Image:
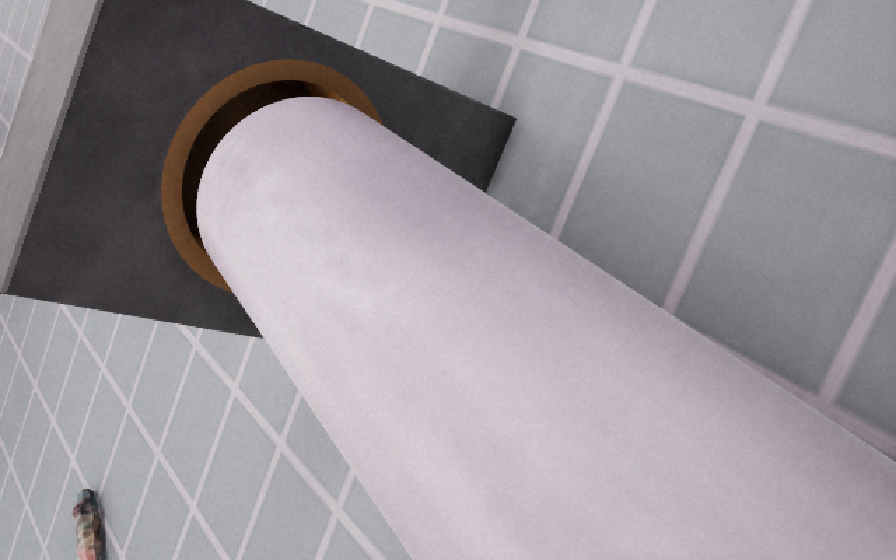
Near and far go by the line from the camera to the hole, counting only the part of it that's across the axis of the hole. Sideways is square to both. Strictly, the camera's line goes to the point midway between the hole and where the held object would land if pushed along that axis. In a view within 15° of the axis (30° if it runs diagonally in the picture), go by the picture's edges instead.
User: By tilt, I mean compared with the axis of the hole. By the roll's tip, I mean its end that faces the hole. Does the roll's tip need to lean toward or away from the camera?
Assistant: It needs to lean toward the camera.
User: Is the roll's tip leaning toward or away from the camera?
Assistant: It's leaning away from the camera.
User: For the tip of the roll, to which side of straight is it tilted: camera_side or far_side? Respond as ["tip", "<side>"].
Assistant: ["tip", "far_side"]
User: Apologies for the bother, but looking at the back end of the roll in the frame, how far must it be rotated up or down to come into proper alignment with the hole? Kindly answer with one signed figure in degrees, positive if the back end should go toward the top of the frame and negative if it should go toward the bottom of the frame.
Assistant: +4°
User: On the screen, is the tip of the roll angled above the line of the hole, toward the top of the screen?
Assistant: Yes
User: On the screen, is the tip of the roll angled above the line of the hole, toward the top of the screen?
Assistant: Yes
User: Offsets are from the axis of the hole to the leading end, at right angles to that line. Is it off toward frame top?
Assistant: No
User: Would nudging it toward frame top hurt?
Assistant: No
